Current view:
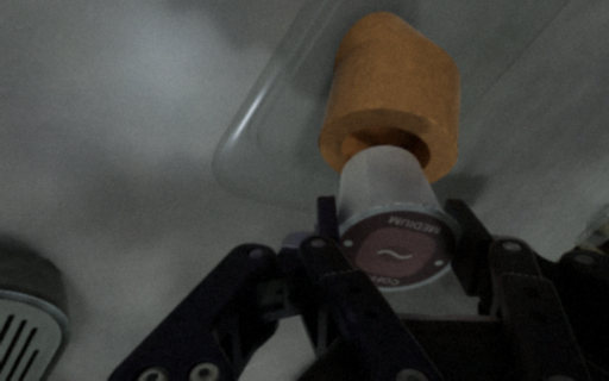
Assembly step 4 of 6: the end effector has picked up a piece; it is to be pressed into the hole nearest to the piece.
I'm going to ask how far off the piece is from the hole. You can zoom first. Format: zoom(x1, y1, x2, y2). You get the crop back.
zoom(270, 100, 500, 330)
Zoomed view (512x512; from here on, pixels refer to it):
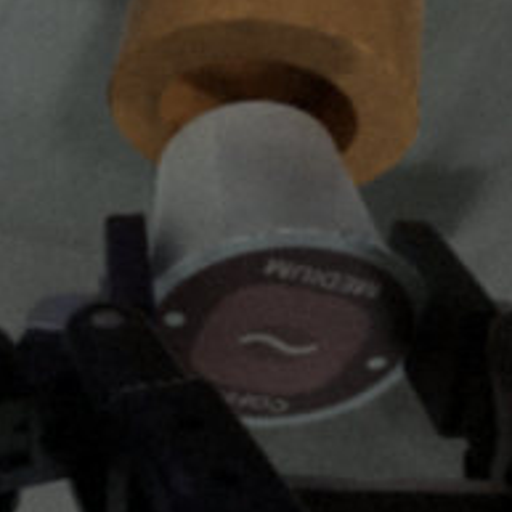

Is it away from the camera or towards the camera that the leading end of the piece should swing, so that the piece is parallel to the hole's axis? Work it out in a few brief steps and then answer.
If it were straight, the piece would be seen about 58° from end-on
It's seen about 41° from end-on
Its back end leans 58 - 41 = 17° towards the camera, so its leading end points away from the camera
So: Towards

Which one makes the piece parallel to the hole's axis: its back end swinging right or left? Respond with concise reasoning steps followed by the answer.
Leading end at (246, 172)
30 mm back along its center line: (266, 280)
If it were straight, that would be at (226, 306)
The difference has a component of 34.9 px right
At about 5.55 px/mm, that's 34.9 / 5.55 = 6.3 mm
Its back end leans asin(6.3 / 30) = 12° that way, so its leading end points left
So: Left
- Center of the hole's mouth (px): (256, 121)
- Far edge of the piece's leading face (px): (243, 236)
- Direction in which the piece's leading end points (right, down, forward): [0.02, -0.67, 0.74]
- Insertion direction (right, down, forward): [0.21, -0.85, 0.48]
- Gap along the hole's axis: 13.1 mm
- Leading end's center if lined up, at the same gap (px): (248, 173)
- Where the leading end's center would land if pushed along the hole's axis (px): (254, 120)
